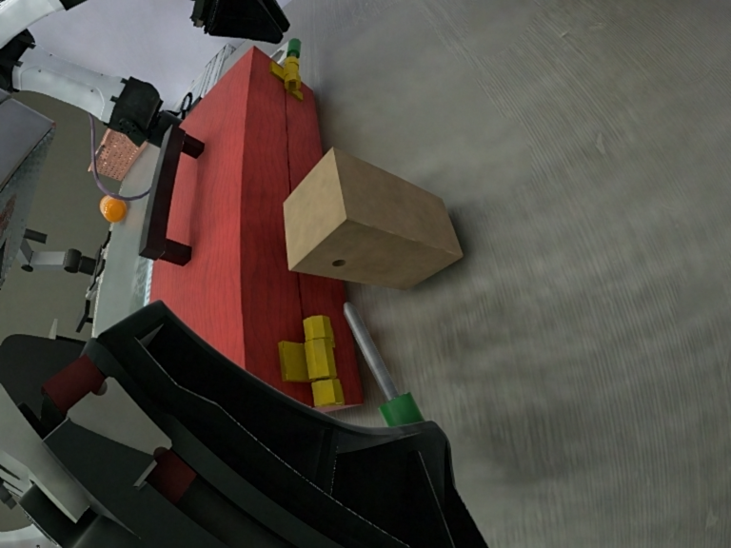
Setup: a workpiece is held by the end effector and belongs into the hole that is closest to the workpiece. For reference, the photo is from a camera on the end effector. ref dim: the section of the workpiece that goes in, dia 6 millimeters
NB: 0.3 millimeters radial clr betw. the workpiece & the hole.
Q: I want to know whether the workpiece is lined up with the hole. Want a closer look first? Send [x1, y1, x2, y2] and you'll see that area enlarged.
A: [280, 240, 440, 400]
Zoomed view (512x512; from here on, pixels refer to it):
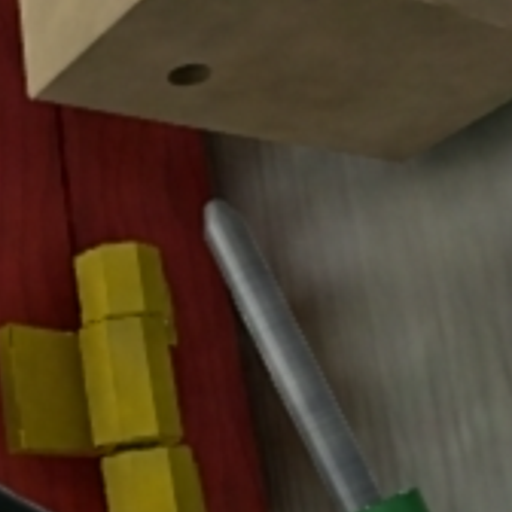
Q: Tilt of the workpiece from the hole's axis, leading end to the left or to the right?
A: left
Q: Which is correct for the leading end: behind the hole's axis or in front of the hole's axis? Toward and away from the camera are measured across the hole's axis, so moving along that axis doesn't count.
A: behind
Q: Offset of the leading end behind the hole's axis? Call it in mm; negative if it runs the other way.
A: 4.3
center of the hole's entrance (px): [189, 74]
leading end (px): [213, 203]
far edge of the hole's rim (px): [191, 85]
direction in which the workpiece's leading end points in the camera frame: [-0.42, -0.81, 0.41]
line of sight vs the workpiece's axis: 68°
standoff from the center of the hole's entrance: 18.7 mm
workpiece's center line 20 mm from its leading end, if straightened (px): [237, 338]
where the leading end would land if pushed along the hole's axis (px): [192, 88]
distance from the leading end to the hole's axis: 4.3 mm
